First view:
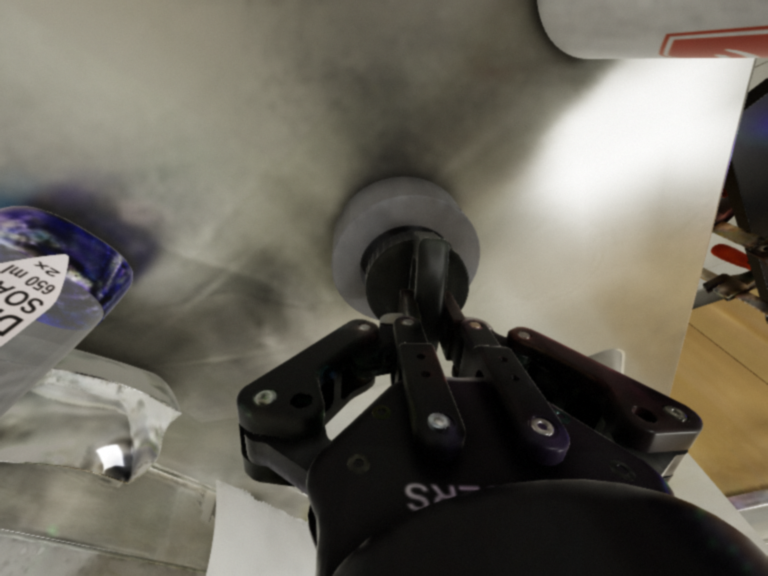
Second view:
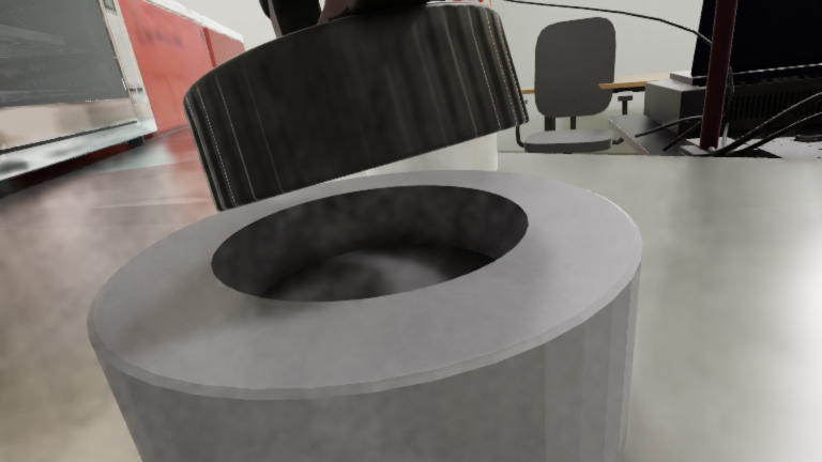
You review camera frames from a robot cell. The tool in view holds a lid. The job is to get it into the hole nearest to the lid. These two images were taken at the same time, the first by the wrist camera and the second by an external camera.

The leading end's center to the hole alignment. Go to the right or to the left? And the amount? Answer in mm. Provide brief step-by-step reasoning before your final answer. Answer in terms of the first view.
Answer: Leading end at (413, 277), hole at (406, 268)
Gap along the axis ≈ 13.0 mm
Pushed straight in, it lands at (410, 267)
Its miss has a component of 4.2 px to the right
Scale that way ≈ 1.34 px/mm
Offset = 4.2 / 1.34 = 3.1 mm
Answer: left, 3.1 mm

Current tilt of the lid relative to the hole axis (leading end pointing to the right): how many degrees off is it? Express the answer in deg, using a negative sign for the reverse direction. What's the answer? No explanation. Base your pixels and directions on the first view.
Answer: 0

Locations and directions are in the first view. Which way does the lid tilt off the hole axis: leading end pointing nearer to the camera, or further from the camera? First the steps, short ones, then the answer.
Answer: If it were straight, the lid would be seen about 37° from end-on
It's seen about 23° from end-on
Its rear end leans 37 - 23 = 14° nearer to the camera, so its leading end points further from the camera
Answer: further

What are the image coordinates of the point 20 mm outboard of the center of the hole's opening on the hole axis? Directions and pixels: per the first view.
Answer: (411, 284)

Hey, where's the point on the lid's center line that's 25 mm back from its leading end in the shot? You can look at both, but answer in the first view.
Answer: (418, 292)

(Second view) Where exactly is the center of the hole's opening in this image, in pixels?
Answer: (371, 225)

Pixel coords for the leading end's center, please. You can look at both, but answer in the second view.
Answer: (375, 168)

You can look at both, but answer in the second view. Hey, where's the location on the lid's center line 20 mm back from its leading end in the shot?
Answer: (349, 79)

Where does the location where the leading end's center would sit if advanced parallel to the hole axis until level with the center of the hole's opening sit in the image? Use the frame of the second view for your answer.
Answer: (383, 222)

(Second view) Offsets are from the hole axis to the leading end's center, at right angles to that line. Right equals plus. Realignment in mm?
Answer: -2.8 mm

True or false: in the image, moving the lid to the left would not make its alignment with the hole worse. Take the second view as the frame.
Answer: True

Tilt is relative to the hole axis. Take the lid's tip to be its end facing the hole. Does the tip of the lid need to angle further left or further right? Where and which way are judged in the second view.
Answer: Further left

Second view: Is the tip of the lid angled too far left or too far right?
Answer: Too far right
